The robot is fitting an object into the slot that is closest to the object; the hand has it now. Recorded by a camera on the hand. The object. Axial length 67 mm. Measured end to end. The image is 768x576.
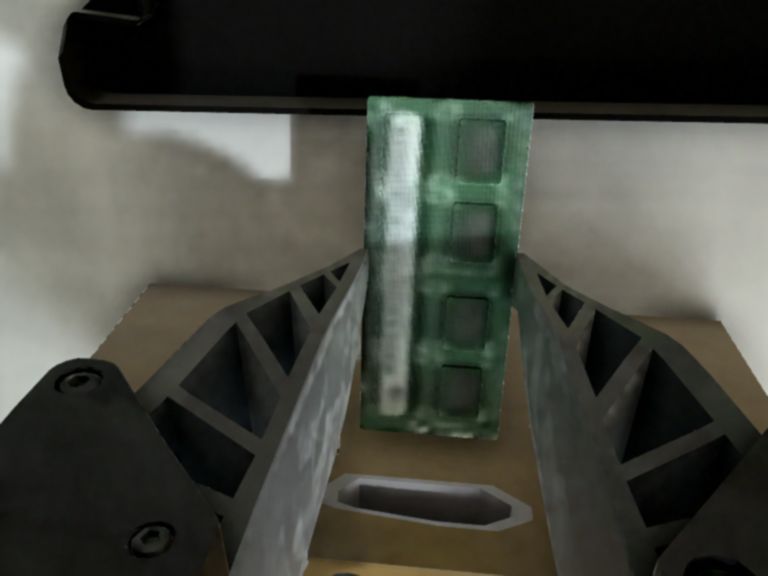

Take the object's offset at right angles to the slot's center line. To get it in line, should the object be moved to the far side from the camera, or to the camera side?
To the camera side, 12.2 mm.
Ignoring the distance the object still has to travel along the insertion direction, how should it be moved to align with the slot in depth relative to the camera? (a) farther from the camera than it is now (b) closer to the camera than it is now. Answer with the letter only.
b
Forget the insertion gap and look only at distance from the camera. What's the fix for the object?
Move it toward the camera.
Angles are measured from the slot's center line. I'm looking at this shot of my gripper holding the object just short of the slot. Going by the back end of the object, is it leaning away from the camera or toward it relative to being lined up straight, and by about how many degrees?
Away from the camera, 9.2°
